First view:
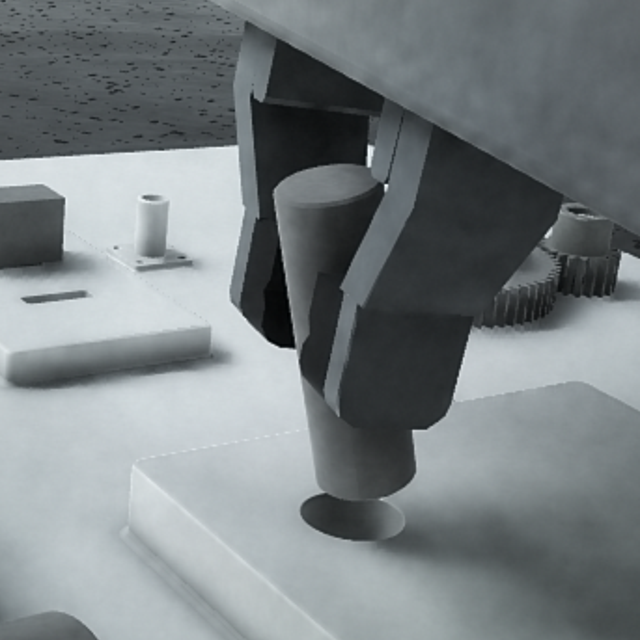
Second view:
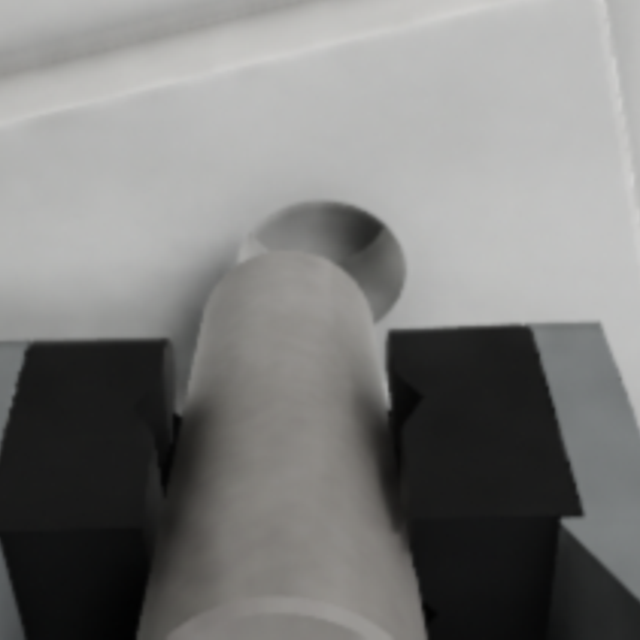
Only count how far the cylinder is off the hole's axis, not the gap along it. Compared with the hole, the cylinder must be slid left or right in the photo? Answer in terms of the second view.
Right
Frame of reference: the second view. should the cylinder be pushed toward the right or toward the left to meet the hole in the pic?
toward the right
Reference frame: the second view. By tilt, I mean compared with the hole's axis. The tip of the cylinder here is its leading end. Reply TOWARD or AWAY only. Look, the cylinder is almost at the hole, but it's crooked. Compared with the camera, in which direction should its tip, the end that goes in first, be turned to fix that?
TOWARD
